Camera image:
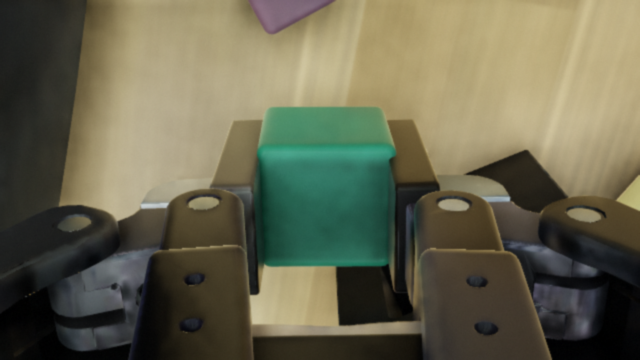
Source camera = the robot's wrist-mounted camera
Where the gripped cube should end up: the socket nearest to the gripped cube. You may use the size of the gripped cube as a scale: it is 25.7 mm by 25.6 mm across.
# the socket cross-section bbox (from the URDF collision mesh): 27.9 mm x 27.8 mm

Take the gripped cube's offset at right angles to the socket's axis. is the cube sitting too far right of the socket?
no
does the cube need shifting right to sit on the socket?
yes
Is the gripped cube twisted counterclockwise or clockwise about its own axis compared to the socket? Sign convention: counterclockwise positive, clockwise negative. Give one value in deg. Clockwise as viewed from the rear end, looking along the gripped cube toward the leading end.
0
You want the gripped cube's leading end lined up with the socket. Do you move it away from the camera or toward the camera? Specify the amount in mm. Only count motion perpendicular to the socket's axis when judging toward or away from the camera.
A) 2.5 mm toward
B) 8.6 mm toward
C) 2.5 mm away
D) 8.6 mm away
C
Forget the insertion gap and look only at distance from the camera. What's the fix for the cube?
Move it away from the camera.
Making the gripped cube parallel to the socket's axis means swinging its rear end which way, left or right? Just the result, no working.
left
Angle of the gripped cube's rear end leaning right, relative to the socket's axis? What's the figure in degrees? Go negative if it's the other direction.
23
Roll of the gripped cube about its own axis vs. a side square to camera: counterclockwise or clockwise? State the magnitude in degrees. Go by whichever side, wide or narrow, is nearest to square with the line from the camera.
counterclockwise, 1 deg
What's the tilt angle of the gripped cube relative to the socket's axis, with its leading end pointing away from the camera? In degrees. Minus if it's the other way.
5
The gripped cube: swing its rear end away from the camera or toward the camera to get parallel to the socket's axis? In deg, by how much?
away, 5 deg
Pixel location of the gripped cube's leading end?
[325, 238]
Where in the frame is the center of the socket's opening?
[441, 265]
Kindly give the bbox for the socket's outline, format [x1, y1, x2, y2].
[377, 216, 517, 321]
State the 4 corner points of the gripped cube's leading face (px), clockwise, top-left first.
[267, 212], [379, 211], [391, 269], [260, 270]
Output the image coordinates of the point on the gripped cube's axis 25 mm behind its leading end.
[325, 127]
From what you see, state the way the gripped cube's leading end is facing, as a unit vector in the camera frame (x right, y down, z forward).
[0.00, 0.91, 0.40]
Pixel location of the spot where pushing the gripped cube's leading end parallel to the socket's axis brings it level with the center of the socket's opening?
[358, 308]
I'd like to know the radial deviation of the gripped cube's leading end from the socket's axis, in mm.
20.8 mm
